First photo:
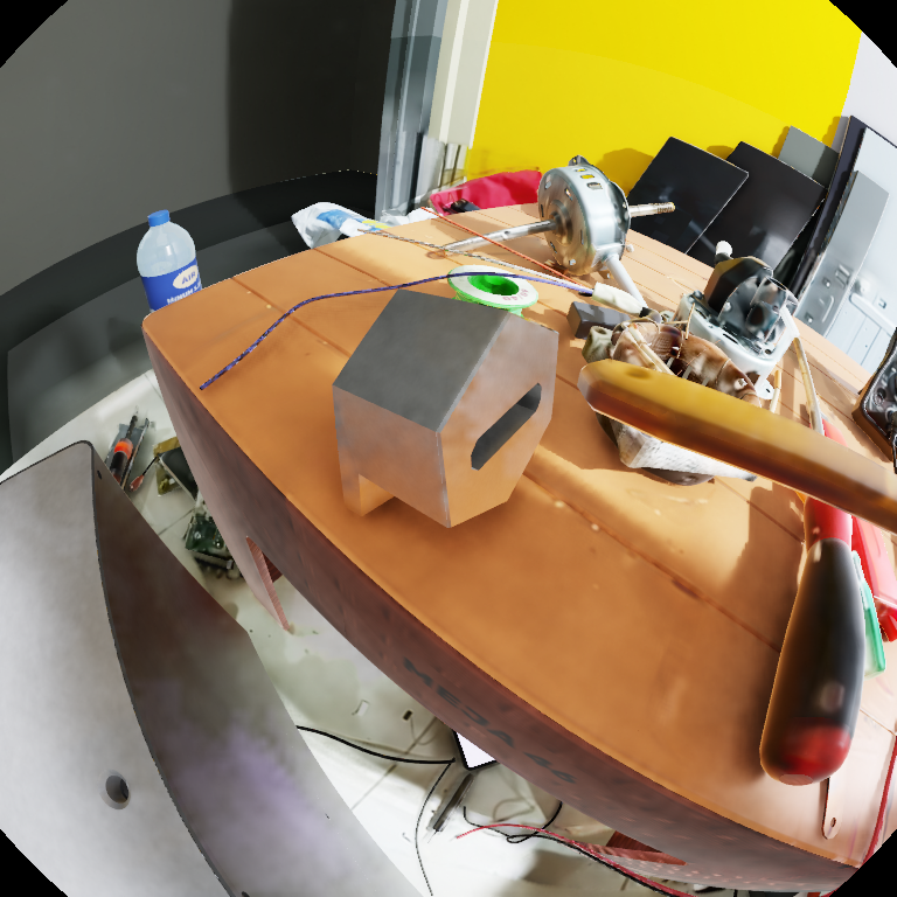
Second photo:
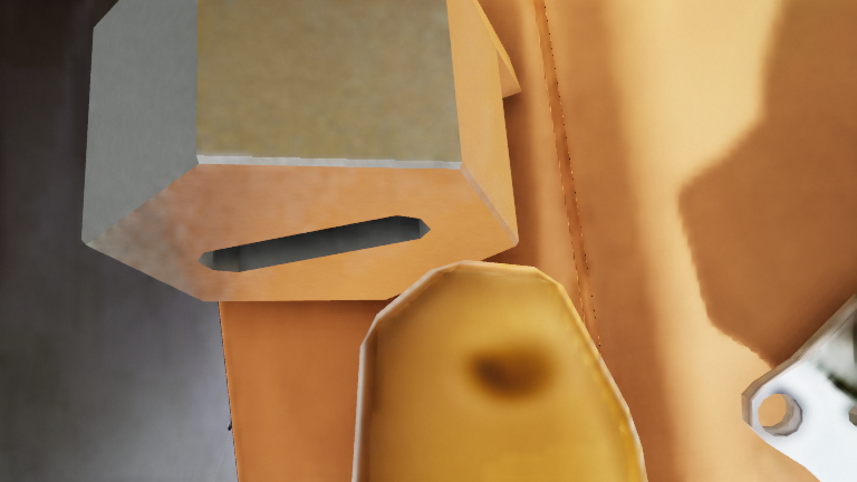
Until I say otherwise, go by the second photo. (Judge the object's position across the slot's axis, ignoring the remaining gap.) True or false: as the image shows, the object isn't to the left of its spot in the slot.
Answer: True

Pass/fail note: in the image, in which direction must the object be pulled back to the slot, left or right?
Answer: Left

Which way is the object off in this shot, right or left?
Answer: It's off to the right.

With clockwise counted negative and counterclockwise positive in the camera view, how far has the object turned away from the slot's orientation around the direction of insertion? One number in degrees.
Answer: -13°

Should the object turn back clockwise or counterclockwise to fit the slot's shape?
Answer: counterclockwise

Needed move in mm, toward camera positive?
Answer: -10.9 mm
